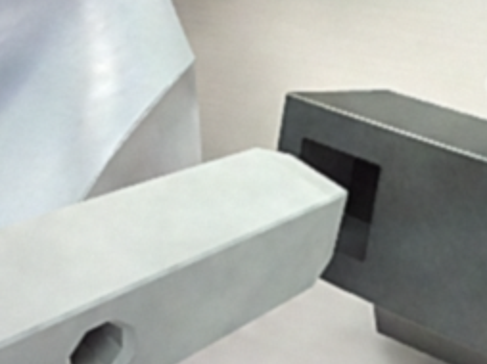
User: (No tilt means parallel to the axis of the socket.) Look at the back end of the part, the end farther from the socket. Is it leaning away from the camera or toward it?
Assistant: Away
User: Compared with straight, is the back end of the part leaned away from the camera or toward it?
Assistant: Away from the camera
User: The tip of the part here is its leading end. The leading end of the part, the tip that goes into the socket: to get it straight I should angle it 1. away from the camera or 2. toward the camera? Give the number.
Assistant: 1
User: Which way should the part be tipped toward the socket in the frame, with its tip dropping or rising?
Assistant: dropping
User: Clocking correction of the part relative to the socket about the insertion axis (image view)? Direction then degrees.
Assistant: CCW 11 deg
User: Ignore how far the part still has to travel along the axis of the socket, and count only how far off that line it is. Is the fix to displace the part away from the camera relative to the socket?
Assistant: Yes
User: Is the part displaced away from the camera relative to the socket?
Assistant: No
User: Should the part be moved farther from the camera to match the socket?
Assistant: Yes
